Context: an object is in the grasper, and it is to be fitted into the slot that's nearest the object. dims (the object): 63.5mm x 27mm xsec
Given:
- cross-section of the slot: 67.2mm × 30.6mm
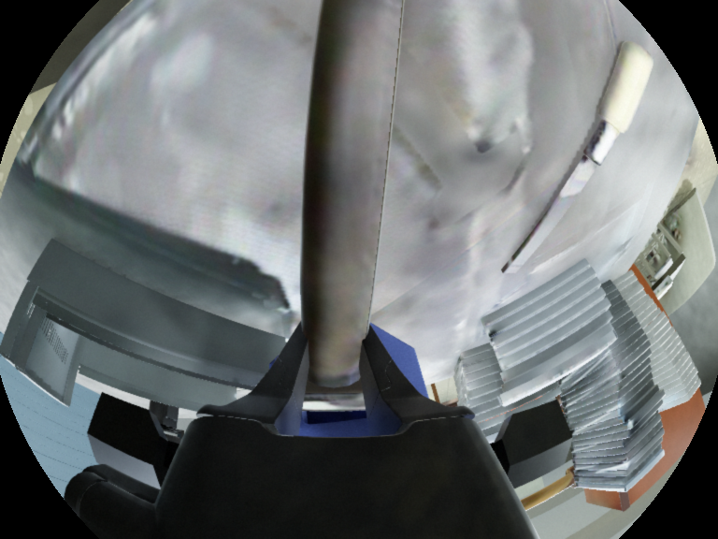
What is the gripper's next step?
Swing the object's back end 13° down in the image, pivoting on its leading end. Twist it 6° counterclockwise, as seen from its back end. Move the object 0.6 cm right. Then push it straight in.
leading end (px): [341, 395]
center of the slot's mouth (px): [350, 398]
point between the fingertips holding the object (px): [330, 320]
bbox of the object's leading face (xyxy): [296, 379, 388, 411]
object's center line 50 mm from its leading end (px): [344, 350]
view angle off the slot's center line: 15°
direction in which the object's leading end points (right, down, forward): [-0.07, 0.83, 0.55]
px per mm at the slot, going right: 1.5

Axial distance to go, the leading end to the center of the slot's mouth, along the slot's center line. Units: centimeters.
Unclear from nearly end-on: roughly 0 to 0.8 cm. A side view would settle it.
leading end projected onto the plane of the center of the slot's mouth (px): [341, 397]
